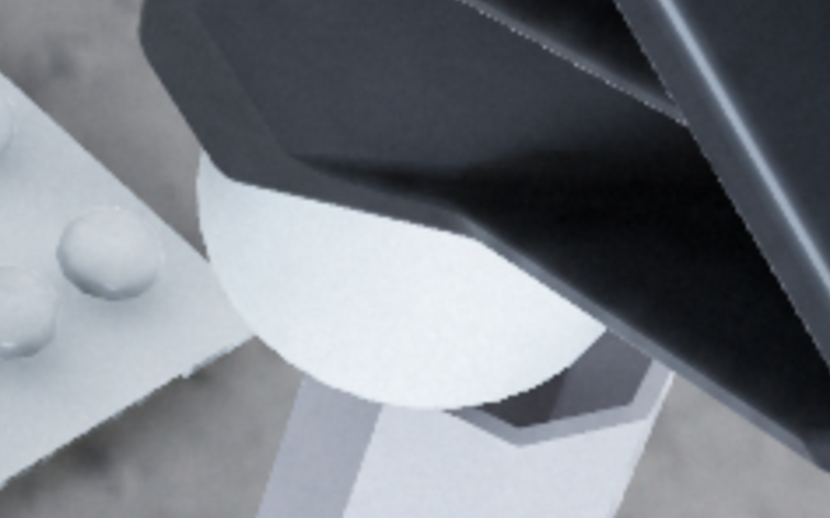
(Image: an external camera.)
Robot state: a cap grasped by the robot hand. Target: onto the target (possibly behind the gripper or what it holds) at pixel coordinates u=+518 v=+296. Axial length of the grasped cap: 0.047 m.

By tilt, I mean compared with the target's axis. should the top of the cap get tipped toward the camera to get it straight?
no

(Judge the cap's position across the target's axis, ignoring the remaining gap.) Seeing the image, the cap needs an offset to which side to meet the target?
The right
